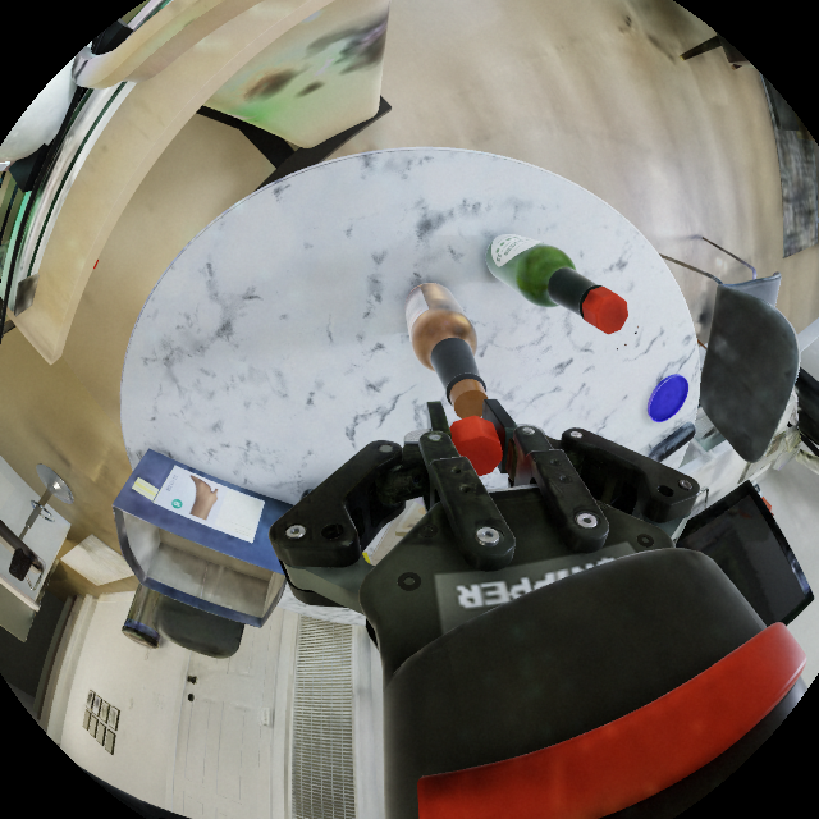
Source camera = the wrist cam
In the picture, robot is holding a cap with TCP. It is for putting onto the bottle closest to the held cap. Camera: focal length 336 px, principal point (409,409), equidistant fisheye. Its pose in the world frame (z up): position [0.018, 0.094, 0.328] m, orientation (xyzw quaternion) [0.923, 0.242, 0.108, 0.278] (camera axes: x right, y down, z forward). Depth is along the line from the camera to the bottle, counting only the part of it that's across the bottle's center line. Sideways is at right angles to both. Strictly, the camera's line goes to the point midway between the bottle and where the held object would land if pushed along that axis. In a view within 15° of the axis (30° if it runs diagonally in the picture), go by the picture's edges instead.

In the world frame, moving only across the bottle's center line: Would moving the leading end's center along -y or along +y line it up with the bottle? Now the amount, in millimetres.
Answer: 0.8 mm -y
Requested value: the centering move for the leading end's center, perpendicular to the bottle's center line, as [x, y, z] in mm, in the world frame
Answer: [11.4, -0.8, 0.0]
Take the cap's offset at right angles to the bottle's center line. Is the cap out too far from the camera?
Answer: No
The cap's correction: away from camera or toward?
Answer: Away from the camera.
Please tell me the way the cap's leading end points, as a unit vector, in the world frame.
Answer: [0.04, -0.06, -1.00]
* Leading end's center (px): (469,438)
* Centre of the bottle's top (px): (471,405)
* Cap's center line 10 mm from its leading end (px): (474,452)
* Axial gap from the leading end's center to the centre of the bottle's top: 35.8 mm
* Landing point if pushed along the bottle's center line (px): (455,396)
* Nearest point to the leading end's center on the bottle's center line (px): (487,448)
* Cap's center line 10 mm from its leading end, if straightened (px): (474,453)
